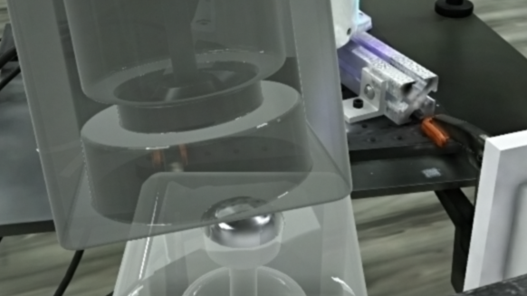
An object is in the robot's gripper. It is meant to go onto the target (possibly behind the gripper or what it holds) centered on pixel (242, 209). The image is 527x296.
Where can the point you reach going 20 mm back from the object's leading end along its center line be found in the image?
x=185, y=71
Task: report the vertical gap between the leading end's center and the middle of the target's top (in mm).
9.7
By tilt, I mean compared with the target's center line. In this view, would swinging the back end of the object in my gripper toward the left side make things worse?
Yes
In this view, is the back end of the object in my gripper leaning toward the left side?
Yes
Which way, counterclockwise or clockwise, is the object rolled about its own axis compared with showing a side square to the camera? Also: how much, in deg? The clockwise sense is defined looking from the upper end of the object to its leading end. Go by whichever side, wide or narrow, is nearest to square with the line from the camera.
0°
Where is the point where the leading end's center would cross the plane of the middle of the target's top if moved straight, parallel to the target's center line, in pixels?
x=204, y=218
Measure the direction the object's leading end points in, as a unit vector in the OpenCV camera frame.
[0.13, 0.96, 0.23]
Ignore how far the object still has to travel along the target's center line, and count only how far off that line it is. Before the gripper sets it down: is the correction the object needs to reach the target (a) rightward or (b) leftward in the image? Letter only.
a
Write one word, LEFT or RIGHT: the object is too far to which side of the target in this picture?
LEFT
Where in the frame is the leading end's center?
x=202, y=175
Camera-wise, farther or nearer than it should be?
Nearer
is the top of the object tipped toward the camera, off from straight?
no
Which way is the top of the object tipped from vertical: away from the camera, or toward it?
away
